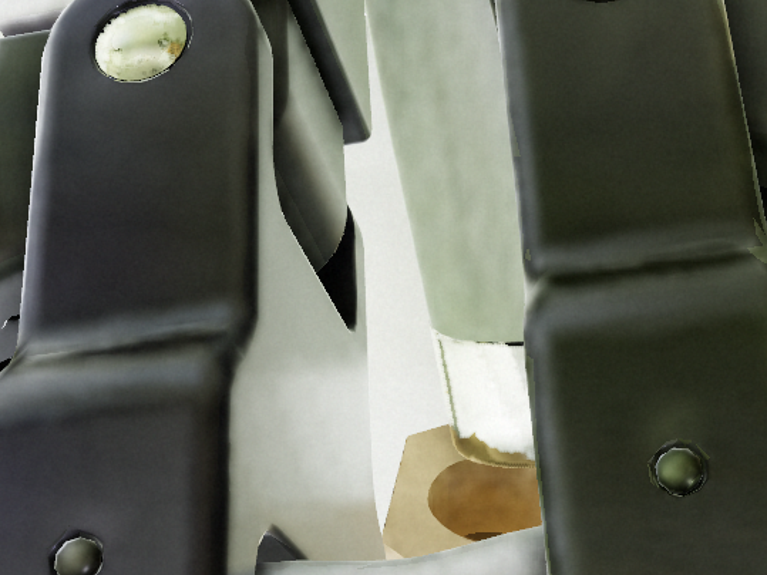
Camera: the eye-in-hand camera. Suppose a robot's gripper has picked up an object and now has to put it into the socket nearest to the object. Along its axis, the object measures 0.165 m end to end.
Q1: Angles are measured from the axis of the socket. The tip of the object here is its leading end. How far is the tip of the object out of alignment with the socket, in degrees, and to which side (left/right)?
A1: 10 degrees, right
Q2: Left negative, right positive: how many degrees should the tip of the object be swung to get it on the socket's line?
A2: -10°
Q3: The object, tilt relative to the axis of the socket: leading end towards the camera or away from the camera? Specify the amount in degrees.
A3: 14° towards
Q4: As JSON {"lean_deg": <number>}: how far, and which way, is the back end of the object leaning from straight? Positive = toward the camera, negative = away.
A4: {"lean_deg": -14}
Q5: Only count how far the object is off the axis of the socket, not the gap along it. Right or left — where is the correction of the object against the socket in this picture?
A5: Left
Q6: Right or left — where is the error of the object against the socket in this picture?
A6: Right
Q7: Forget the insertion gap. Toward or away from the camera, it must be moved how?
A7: Toward the camera
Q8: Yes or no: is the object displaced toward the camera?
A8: No
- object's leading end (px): [528, 446]
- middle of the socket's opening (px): [507, 501]
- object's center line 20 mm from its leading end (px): [501, 288]
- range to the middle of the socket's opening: 15.3 cm
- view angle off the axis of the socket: 35°
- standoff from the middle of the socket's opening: 4.5 mm
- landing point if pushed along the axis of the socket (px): [527, 471]
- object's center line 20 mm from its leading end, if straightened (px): [535, 319]
